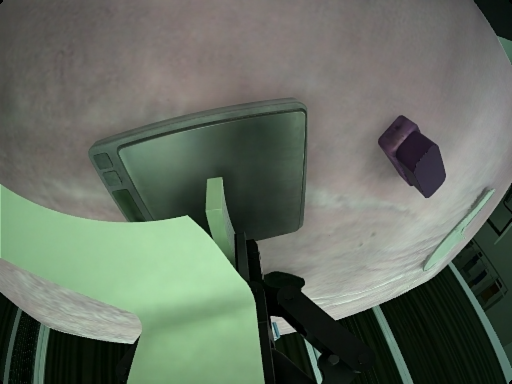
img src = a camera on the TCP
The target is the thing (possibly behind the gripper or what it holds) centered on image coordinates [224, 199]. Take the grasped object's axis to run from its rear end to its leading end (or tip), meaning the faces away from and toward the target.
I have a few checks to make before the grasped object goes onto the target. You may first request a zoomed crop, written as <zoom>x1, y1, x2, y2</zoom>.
<zoom>10, 30, 320, 340</zoom>
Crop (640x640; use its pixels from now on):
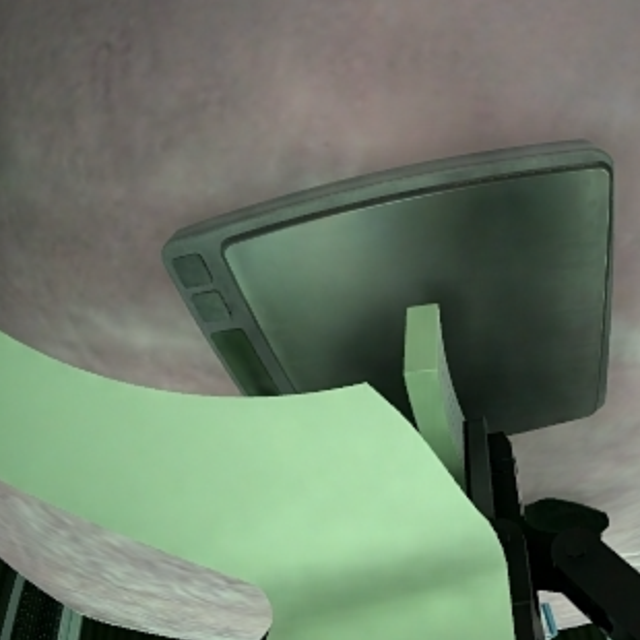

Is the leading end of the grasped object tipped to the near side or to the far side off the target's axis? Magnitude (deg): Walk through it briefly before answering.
If it were straight, the grasped object would be seen about 48° from end-on
It's seen about 56° from end-on
Its rear end leans 56 - 48 = 8° to the far side, so its leading end points to the near side
=> Near side, 8°

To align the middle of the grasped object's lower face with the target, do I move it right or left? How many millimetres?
Right, 1.4 mm

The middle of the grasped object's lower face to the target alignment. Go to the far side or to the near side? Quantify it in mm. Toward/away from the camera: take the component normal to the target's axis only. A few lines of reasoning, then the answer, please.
Leading end at (445, 397), target at (443, 350)
Gap along the axis ≈ 10.1 mm
Pushed straight on, it lands at (442, 373)
Its miss has a component of 22.3 px to the far side
Scale that way ≈ 2.43 px/mm
Offset = 22.3 / 2.43 = 9.2 mm
=> Near side, 9.2 mm
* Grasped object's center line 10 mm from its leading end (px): (446, 426)
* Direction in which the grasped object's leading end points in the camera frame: [-0.11, -0.75, 0.66]
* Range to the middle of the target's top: 13.3 cm
